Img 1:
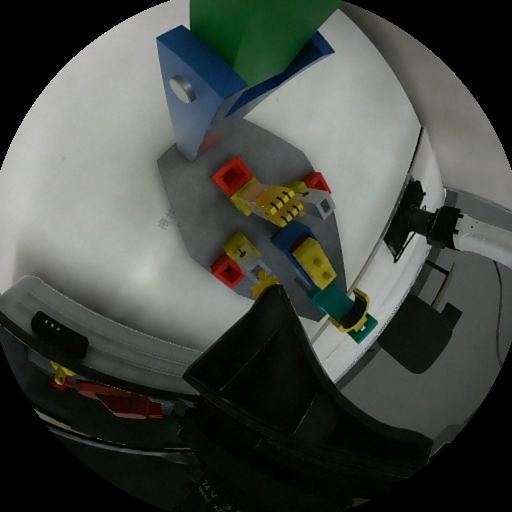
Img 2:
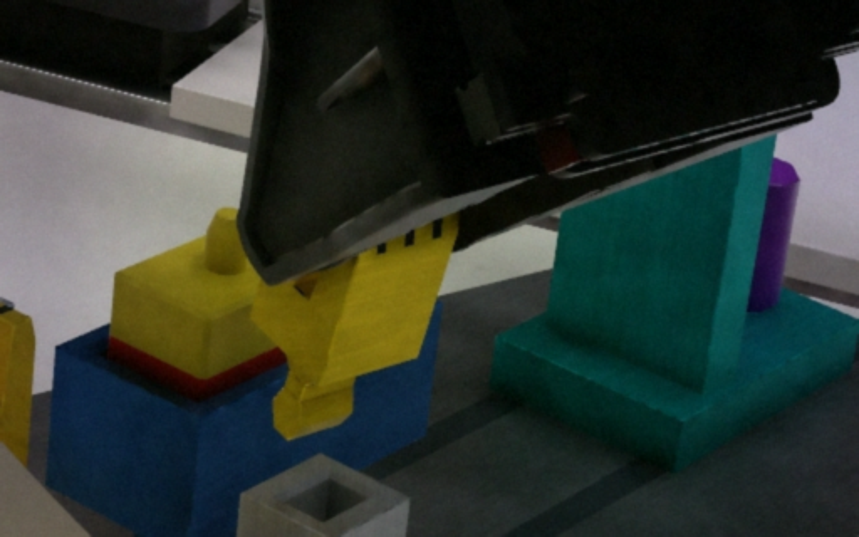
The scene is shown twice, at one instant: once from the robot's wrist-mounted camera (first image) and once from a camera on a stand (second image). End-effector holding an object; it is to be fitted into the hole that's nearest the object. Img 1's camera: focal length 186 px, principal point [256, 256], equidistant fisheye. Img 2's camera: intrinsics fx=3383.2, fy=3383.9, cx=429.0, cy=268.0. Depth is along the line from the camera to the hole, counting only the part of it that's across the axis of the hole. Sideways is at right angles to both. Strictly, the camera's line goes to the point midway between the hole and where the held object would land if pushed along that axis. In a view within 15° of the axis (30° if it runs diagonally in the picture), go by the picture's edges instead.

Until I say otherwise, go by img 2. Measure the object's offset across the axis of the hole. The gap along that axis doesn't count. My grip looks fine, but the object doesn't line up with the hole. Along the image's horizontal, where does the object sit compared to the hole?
To the left of it.
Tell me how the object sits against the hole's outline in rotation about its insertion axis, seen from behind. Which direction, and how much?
Clockwise, 10.6 degrees
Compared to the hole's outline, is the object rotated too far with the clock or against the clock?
with
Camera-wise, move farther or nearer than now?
Farther
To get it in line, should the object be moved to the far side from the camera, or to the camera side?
To the far side from the camera, 2.2 mm.
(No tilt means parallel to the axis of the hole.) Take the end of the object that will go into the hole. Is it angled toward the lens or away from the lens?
Away from the lens
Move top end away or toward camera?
away
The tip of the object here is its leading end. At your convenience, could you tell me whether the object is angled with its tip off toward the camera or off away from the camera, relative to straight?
Away
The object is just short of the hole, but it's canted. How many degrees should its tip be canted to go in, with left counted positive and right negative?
-8.4°
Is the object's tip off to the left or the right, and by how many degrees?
The left, 8.4°
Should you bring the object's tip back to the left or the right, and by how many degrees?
The right, 8.4°
